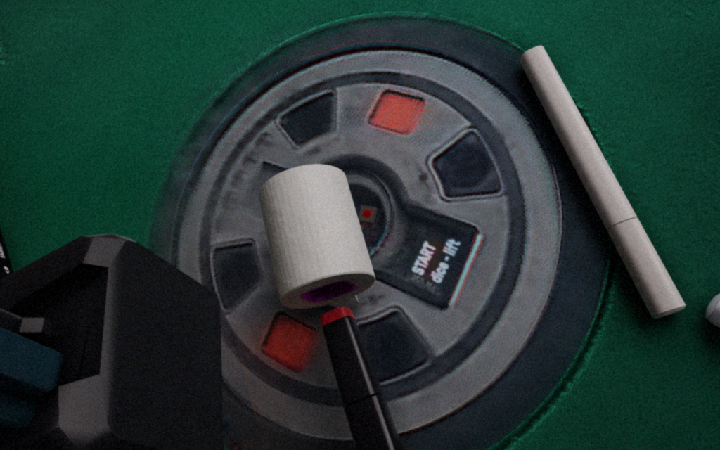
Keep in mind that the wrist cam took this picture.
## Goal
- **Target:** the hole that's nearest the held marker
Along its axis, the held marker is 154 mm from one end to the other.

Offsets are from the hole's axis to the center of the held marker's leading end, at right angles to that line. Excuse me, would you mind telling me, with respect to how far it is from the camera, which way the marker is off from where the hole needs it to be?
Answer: Too far from the camera
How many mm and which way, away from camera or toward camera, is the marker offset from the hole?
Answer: 8.5 mm away from the camera.
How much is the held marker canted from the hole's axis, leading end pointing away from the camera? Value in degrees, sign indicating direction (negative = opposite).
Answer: 4.7
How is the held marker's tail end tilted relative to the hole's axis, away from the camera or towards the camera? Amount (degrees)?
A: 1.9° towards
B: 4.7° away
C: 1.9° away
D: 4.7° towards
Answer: D
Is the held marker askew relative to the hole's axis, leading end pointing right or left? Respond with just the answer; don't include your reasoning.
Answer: left
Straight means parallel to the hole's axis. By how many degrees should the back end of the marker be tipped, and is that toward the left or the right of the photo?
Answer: 3.8°, toward the left.
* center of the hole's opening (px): (329, 292)
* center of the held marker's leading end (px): (335, 312)
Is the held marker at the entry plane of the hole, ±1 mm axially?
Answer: no
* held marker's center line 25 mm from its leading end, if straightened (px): (350, 373)
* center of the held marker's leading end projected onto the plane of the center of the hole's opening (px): (331, 297)
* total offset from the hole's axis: 8.5 mm
